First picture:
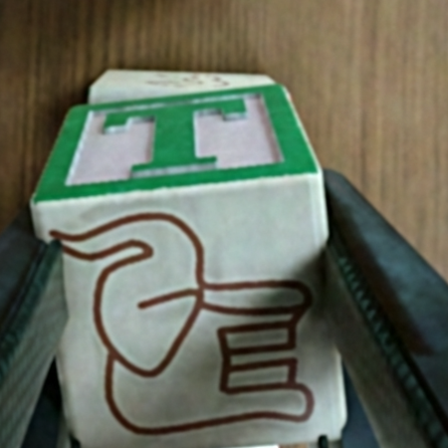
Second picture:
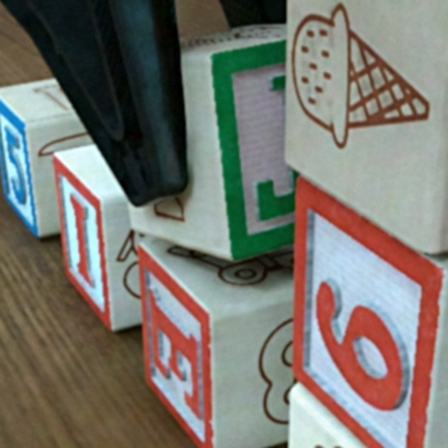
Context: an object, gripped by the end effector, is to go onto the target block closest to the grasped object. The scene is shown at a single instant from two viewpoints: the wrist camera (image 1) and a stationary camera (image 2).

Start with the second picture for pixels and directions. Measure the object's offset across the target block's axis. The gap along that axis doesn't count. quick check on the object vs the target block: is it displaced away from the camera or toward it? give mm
toward the camera, 0.8 mm
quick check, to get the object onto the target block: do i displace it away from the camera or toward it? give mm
away from the camera, 0.8 mm
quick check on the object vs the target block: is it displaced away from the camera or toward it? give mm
toward the camera, 0.8 mm
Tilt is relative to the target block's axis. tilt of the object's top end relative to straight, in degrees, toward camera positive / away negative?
-10.1°
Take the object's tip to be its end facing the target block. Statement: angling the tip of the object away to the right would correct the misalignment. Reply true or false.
false
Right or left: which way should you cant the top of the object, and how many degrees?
Right, 5.4 degrees
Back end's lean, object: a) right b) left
b
